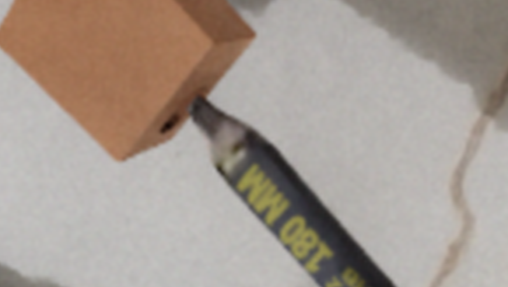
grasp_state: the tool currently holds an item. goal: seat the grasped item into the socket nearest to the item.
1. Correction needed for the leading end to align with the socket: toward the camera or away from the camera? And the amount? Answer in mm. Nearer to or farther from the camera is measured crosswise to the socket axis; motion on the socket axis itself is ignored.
Hard to tell from this view: somewhere between 5.0 mm toward and 9.0 mm away. A closer look or another angle would help.
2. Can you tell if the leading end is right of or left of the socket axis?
Right
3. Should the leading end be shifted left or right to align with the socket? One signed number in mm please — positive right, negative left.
-3.1
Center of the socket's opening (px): [182, 110]
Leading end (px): [193, 101]
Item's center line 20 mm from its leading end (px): [256, 173]
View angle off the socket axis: 78°
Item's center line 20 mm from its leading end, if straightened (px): [259, 171]
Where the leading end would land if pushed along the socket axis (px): [190, 98]
